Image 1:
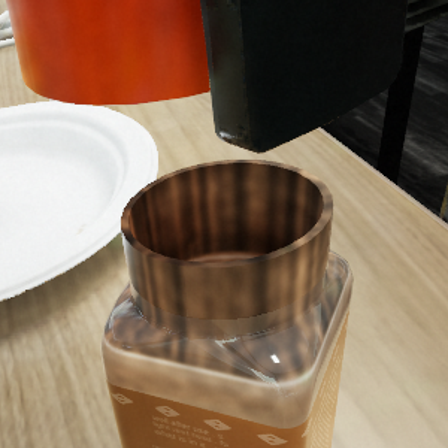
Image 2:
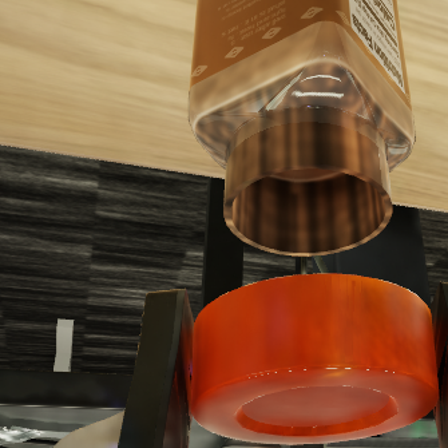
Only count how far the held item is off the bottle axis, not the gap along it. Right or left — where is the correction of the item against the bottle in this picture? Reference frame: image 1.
Right
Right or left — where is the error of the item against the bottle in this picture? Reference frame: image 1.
Left
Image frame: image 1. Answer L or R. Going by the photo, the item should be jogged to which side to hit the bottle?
R
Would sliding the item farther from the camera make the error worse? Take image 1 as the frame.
No
